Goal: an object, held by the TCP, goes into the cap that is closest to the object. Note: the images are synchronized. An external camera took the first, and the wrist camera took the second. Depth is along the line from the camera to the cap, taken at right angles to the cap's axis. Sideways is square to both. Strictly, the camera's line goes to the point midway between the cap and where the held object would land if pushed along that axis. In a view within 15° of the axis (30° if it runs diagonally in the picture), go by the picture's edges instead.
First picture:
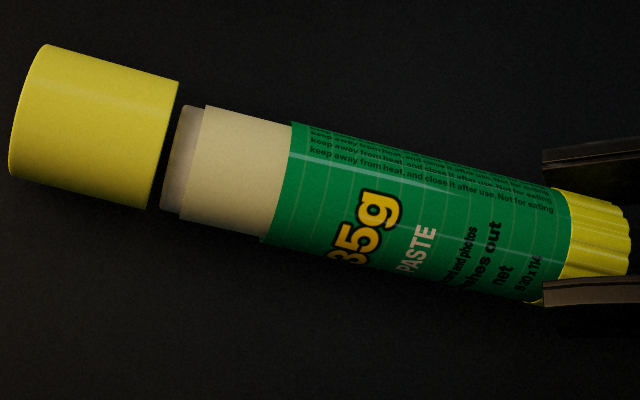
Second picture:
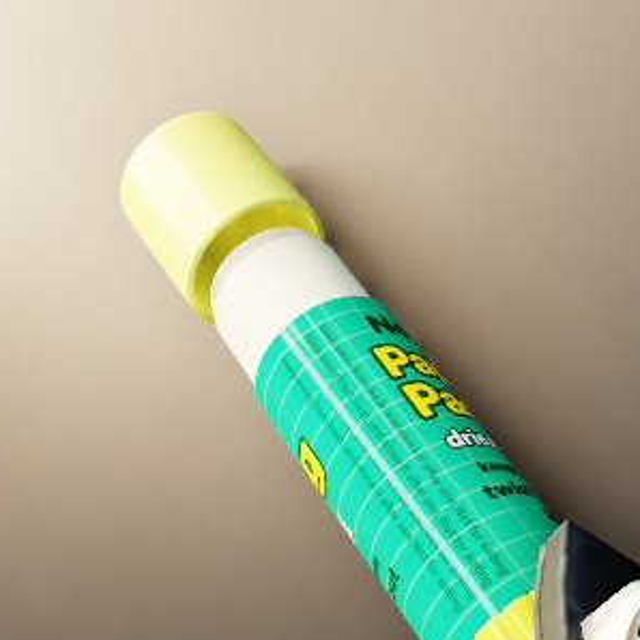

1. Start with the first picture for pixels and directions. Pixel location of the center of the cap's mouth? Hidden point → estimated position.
x=162, y=146

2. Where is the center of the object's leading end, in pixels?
x=171, y=156

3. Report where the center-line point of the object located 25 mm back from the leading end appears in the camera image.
x=276, y=181

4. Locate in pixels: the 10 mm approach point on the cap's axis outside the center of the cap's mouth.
x=205, y=157

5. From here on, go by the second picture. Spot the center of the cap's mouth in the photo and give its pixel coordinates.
x=257, y=265

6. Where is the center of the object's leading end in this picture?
x=267, y=279

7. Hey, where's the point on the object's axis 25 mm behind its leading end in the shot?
x=328, y=362

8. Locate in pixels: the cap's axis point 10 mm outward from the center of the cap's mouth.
x=283, y=297

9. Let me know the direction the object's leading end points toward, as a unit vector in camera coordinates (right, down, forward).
[-0.51, -0.72, 0.47]

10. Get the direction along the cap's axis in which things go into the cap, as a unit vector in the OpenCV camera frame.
[-0.54, -0.72, 0.43]

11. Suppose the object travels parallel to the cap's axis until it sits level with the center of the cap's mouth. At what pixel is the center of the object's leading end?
x=260, y=271

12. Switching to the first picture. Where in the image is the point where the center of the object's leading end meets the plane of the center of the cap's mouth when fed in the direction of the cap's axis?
x=160, y=153

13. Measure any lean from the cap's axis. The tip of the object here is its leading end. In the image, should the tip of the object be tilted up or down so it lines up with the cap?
up

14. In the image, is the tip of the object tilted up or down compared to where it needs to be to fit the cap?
down

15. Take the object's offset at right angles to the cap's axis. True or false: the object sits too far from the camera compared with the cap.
True

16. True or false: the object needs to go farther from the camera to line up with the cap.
False

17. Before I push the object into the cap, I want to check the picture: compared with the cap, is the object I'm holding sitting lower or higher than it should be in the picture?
lower

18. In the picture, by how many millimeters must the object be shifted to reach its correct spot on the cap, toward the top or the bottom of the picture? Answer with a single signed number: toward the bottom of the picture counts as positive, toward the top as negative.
-1.8 mm

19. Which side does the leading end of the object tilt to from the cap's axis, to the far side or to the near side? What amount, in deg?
3° to the far side

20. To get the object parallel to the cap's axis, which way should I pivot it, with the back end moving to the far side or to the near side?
far side

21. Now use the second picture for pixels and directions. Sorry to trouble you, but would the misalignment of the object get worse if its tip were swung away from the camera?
Yes
